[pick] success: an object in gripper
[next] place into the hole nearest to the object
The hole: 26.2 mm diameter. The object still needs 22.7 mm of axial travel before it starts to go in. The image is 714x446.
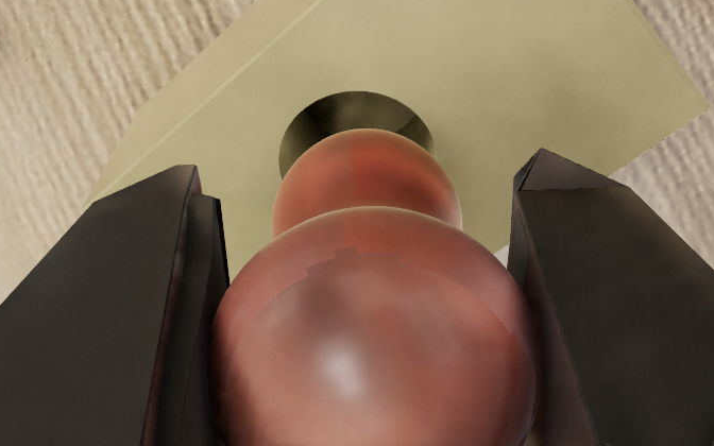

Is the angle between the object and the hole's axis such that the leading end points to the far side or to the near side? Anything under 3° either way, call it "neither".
far side

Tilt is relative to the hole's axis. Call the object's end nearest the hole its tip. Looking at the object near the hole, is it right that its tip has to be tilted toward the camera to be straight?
Yes

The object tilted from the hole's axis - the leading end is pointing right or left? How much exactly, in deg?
left, 1°

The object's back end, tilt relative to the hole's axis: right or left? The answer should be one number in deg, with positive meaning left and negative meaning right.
-1

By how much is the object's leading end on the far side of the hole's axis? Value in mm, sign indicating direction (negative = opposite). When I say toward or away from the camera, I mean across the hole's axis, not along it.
-5.0

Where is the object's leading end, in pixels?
[366, 211]

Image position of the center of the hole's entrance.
[357, 163]

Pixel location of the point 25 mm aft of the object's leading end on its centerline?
[369, 275]

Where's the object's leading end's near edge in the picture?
[368, 126]

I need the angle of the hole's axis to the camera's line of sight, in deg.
29°

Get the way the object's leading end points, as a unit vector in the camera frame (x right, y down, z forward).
[-0.01, -0.26, 0.97]

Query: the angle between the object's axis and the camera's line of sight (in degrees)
16°

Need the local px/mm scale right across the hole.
6.0

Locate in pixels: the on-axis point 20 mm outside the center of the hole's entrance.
[355, 230]

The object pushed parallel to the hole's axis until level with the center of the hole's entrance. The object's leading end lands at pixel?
[367, 136]

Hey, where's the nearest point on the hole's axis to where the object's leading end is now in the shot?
[354, 241]

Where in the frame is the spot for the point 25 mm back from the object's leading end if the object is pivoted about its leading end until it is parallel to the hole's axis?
[363, 329]
